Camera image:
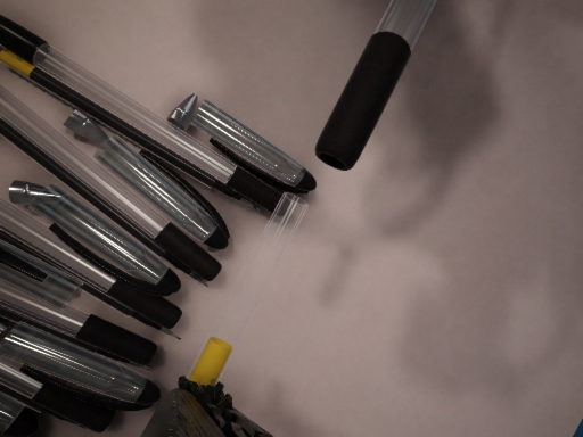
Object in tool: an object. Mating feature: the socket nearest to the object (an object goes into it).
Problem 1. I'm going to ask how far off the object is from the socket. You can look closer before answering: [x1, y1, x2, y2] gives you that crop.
[190, 90, 440, 340]
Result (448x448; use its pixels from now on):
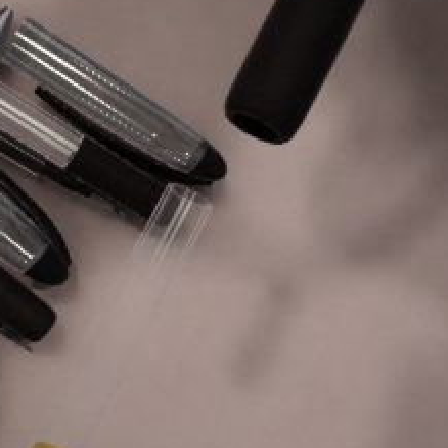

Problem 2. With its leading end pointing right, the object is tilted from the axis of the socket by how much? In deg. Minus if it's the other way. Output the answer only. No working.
0

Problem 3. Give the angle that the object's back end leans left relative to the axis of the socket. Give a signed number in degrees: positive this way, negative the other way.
0

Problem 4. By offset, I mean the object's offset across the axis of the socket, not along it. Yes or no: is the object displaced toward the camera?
Yes

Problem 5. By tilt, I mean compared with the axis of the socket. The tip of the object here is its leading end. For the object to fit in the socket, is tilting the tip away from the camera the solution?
No

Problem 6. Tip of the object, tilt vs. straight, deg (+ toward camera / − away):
-8°
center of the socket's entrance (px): (255, 126)
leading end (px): (189, 195)
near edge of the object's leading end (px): (192, 190)
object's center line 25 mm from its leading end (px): (84, 399)
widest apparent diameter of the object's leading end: 49 px
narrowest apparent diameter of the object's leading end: 11 px
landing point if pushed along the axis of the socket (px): (233, 111)
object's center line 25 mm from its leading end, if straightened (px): (87, 394)
